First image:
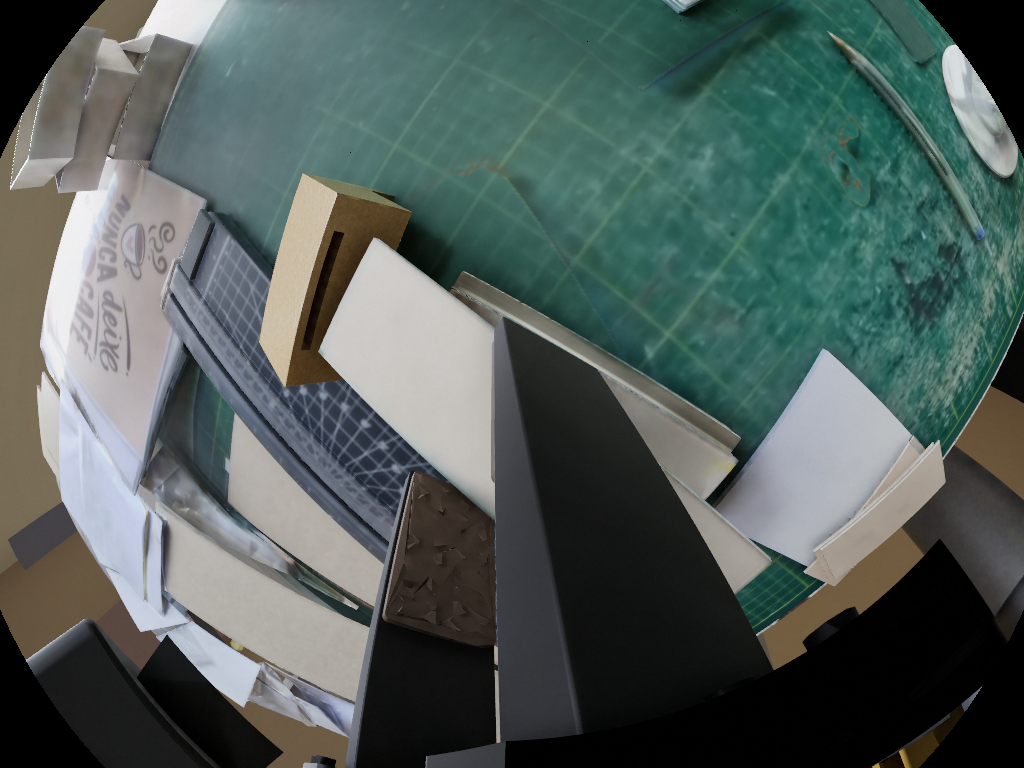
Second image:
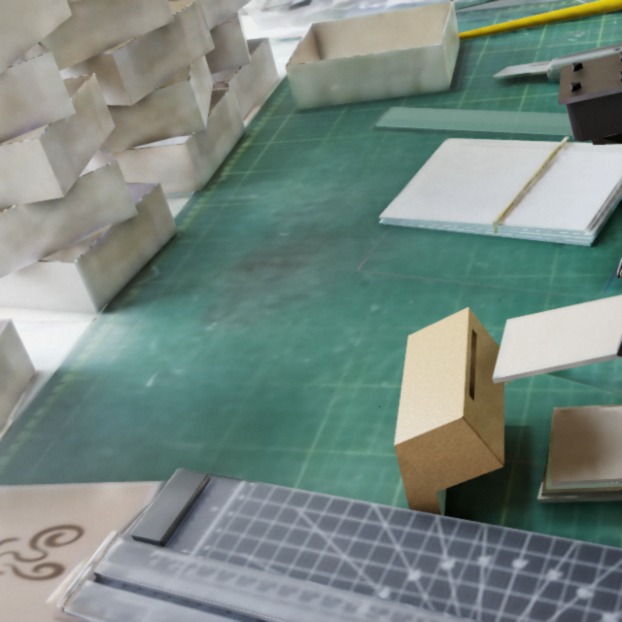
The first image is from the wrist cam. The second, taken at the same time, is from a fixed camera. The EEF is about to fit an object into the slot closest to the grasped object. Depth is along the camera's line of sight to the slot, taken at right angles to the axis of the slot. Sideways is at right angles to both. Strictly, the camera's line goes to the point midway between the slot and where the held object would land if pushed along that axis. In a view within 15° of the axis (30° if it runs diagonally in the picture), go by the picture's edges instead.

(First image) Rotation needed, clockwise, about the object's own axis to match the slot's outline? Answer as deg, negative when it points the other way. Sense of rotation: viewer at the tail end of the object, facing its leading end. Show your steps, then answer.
Across its leading end, its midline runs from (320, 351) to (374, 236)
Matched to the slot, that would run from (325, 350) to (369, 235)
So it's rolled about 6° clockwise
Final answer: -6
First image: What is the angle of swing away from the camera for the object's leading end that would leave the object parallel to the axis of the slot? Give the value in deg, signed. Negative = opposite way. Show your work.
If it were straight, the object would be seen about 39° from end-on
It's seen about 51° from end-on
Its tail end leans 51 - 39 = 12° away from the camera, so its leading end points towards the camera
Final answer: +12
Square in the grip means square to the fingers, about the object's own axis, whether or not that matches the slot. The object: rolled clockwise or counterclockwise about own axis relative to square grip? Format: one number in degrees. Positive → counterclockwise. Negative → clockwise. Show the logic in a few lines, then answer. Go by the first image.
Across its leading end, its midline runs from (320, 351) to (374, 236)
Square in the fingers, that would run from (323, 351) to (370, 235)
So it's rolled about 4° clockwise
Final answer: -4
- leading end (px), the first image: (344, 296)
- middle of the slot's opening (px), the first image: (319, 293)
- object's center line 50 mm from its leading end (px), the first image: (457, 397)
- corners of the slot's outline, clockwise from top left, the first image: (334, 230), (344, 232), (310, 349), (300, 350)
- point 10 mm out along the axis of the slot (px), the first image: (331, 307)
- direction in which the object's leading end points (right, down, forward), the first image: [-0.76, -0.62, 0.20]
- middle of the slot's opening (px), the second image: (473, 363)
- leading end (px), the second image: (499, 350)
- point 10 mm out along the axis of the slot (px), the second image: (493, 354)
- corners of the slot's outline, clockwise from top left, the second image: (472, 328), (477, 334), (474, 401), (468, 394)
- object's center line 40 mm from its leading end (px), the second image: (593, 330)
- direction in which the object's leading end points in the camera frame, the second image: [-0.86, 0.22, 0.46]
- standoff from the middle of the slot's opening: 11.2 mm
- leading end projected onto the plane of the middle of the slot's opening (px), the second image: (476, 360)
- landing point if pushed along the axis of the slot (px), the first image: (329, 282)
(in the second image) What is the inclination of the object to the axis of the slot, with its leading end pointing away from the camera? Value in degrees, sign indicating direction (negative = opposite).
-2
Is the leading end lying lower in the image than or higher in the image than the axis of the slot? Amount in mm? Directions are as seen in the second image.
higher, 0.4 mm
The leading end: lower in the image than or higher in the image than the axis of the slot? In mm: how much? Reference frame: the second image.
higher, 0.4 mm
